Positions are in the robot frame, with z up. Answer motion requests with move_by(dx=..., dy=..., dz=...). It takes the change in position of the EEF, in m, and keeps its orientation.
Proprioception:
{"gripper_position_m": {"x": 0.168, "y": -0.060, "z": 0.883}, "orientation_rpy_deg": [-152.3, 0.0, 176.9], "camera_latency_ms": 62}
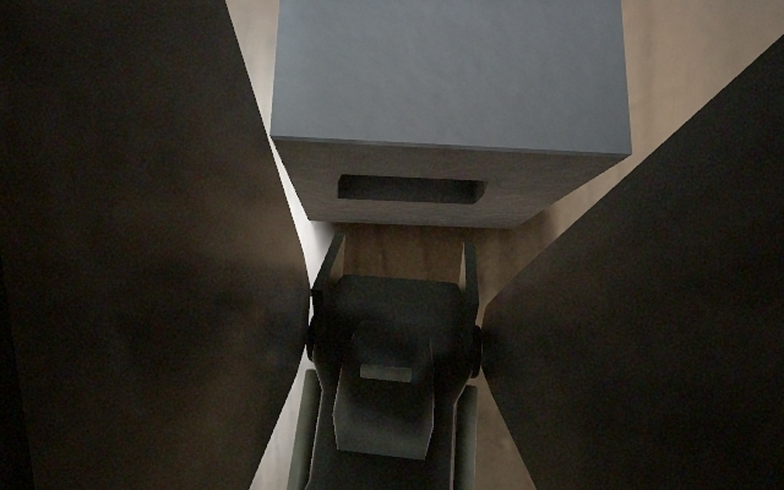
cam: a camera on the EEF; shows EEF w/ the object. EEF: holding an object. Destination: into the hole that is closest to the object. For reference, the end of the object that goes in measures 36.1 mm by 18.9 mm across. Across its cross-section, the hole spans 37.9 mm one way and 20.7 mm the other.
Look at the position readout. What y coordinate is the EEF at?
-0.060
